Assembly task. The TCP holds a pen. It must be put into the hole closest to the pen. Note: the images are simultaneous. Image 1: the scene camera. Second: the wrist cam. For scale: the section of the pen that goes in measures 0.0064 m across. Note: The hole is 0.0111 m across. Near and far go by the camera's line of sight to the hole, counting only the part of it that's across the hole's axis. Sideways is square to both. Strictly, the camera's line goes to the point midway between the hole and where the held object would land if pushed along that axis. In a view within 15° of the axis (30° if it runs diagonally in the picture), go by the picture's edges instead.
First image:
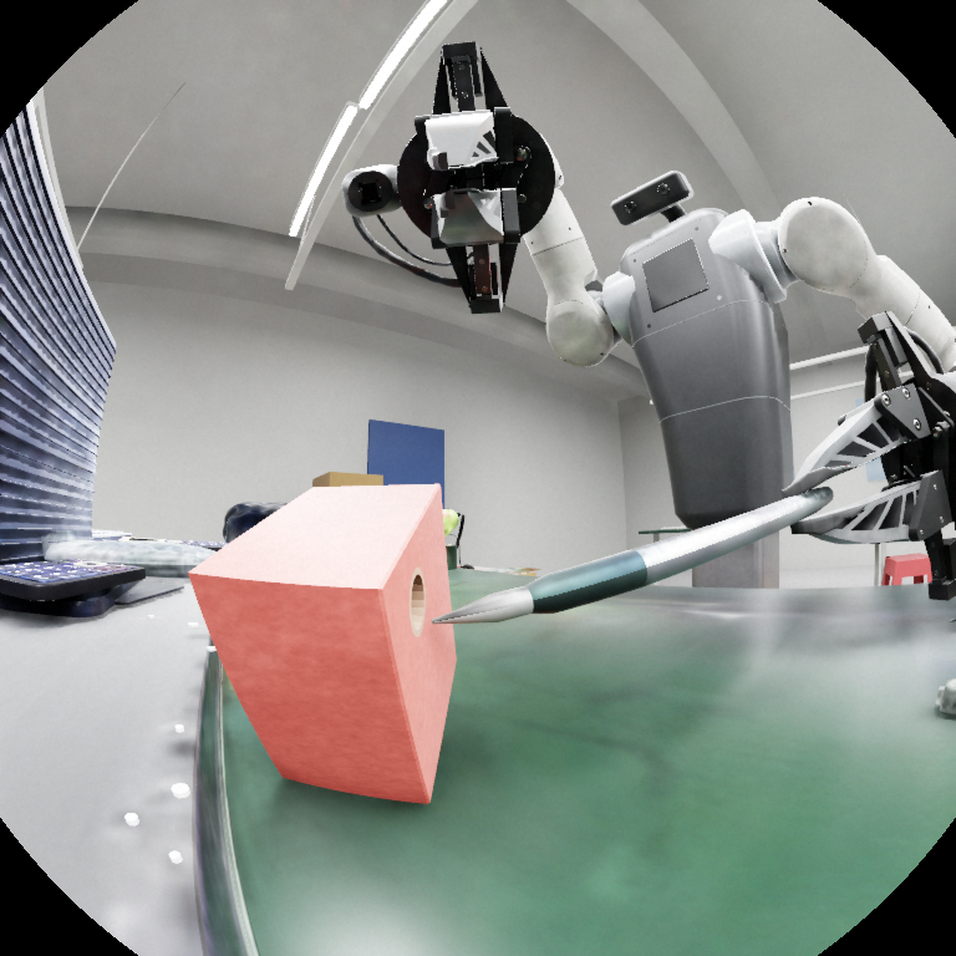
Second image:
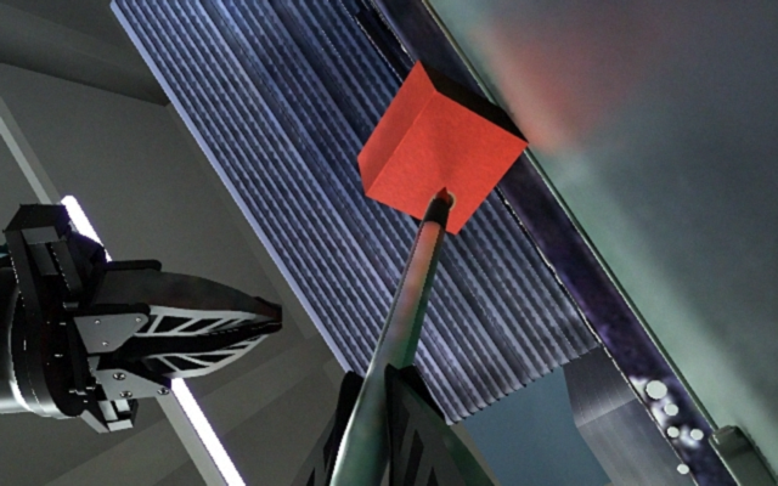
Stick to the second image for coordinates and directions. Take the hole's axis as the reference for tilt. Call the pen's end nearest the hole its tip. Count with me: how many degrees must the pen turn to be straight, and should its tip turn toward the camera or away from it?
19.3 degrees, toward the camera.
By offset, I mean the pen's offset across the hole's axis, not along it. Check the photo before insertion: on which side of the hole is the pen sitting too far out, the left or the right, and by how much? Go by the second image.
The right, 4 mm
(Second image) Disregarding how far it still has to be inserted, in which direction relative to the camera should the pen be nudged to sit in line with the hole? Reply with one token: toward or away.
away
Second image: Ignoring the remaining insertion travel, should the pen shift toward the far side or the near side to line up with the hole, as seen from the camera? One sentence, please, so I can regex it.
It should shift toward the far side.
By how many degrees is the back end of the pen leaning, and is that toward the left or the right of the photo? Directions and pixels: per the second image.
13.1°, toward the left.
